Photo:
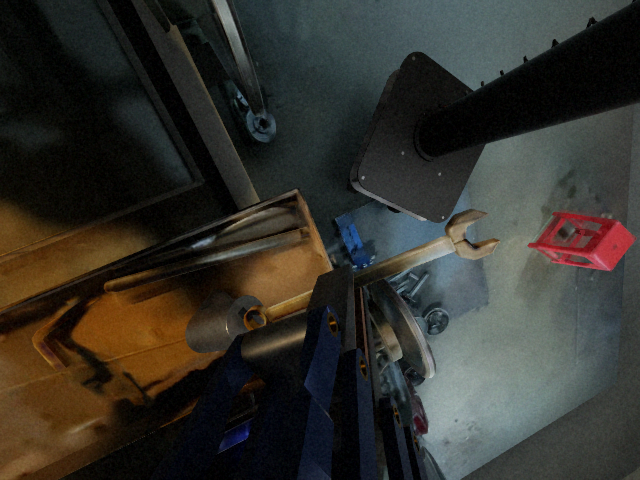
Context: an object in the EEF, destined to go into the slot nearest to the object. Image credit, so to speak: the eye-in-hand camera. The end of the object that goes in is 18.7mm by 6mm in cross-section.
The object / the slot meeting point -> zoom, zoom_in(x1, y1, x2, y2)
zoom_in(180, 240, 310, 370)
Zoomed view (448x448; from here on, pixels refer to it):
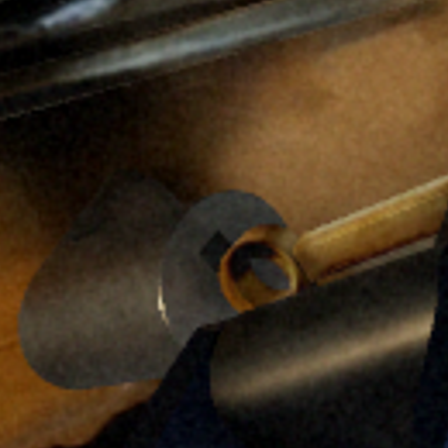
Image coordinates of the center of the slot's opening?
[236, 273]
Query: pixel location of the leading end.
[234, 288]
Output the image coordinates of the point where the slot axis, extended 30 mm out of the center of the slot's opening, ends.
[334, 248]
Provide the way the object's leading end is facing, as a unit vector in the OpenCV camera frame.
[-0.86, 0.43, 0.28]
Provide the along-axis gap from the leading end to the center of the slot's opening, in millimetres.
7
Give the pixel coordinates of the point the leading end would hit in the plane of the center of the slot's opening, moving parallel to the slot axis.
[214, 293]
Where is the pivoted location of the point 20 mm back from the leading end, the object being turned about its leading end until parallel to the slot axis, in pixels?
[302, 272]
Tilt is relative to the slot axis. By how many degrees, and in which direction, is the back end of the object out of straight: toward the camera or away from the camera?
9°, away from the camera
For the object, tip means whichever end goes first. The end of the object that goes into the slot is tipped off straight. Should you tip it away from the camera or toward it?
away
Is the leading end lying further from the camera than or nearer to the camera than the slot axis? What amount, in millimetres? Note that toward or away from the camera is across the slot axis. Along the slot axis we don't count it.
6 mm nearer
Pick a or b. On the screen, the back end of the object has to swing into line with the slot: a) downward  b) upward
a
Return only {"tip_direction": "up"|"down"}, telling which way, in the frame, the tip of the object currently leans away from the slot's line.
{"tip_direction": "down"}
